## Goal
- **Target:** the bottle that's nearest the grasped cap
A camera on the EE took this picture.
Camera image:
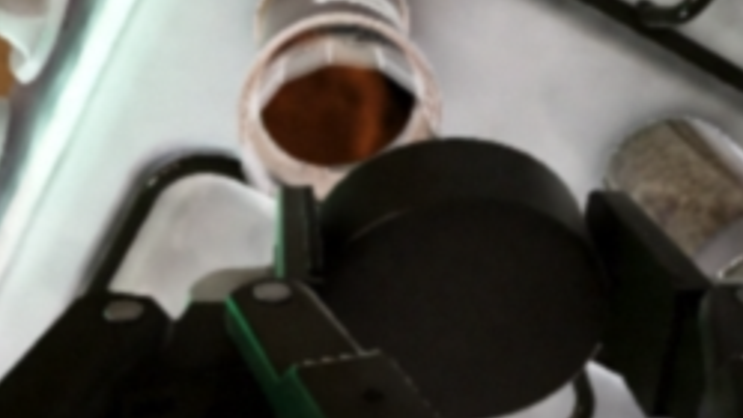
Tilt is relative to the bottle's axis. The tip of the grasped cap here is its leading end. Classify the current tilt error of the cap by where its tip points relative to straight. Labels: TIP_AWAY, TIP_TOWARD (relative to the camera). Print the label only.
TIP_TOWARD
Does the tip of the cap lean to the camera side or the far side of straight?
It leans to the camera side, by 10°.
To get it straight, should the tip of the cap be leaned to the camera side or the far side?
Lean it 10° to the far side.
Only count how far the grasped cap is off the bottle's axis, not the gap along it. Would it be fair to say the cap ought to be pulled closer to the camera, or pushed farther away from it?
pulled
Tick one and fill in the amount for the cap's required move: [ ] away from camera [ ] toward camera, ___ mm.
Toward camera, 7.5 mm
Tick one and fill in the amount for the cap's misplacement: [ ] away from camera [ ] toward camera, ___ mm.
Away from camera, 7.5 mm
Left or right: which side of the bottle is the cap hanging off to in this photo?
right
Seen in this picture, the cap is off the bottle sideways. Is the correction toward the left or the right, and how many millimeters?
Toward the left, 16.0 mm
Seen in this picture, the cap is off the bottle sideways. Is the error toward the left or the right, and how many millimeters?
Toward the right, 16.0 mm
